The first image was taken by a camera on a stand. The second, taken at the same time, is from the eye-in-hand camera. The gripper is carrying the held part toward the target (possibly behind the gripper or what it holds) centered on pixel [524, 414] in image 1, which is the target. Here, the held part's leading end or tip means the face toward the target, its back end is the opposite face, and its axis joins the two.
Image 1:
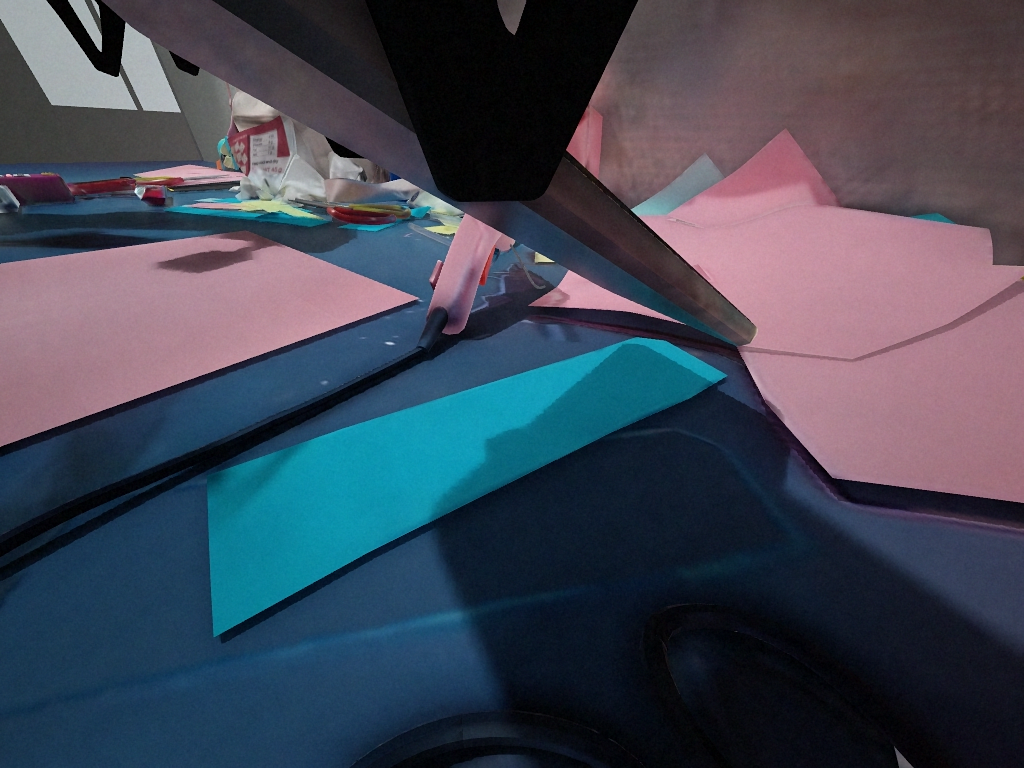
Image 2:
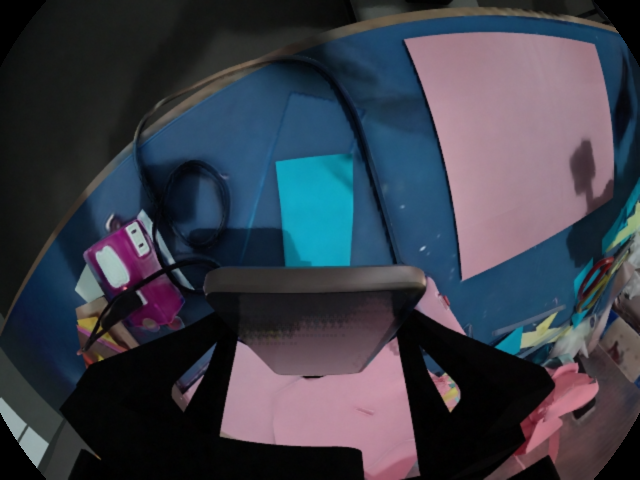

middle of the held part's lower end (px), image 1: [534, 240]
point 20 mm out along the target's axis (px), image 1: [526, 372]
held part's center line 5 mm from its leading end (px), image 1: [541, 222]
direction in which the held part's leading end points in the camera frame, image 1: [-0.41, 0.86, 0.31]
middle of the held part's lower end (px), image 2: [317, 341]
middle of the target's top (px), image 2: [317, 284]
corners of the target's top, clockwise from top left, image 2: [275, 156], [354, 155], [344, 363], [293, 364]
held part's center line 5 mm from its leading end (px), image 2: [317, 349]
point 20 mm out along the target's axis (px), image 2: [317, 298]
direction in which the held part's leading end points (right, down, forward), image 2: [-0.02, -0.77, 0.64]
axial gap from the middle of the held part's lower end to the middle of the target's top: 66.0 mm
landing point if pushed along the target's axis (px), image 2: [317, 284]
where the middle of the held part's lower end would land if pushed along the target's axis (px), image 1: [523, 414]
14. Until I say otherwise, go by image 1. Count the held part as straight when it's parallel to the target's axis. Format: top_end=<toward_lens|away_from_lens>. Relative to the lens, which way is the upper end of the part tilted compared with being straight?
top_end=away_from_lens
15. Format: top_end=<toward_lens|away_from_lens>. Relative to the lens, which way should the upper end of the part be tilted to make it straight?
top_end=toward_lens
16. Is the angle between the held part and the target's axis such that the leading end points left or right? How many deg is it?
left, 22.0 deg
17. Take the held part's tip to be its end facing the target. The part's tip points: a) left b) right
a
